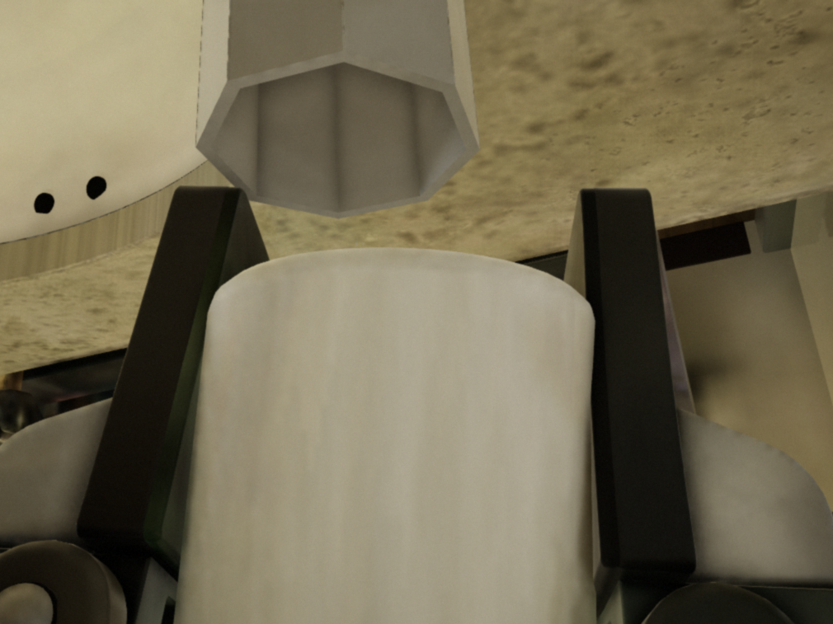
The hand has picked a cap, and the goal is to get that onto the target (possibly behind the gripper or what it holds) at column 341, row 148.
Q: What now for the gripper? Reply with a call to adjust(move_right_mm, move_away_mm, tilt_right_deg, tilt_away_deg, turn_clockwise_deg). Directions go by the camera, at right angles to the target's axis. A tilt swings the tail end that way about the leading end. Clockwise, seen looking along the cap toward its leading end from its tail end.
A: adjust(-5.5, 2.4, 5, -6, 0)
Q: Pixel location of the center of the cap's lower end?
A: (404, 305)
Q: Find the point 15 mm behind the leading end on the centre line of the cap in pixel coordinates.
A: (398, 465)
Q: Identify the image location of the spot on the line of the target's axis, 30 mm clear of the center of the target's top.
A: (350, 422)
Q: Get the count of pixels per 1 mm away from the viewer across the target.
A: 5.4
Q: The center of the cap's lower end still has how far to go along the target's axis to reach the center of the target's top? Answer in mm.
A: 19.5 mm
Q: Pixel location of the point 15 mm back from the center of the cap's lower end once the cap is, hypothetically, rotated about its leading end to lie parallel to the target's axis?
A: (413, 462)
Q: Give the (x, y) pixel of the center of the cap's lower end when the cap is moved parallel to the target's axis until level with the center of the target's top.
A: (393, 133)
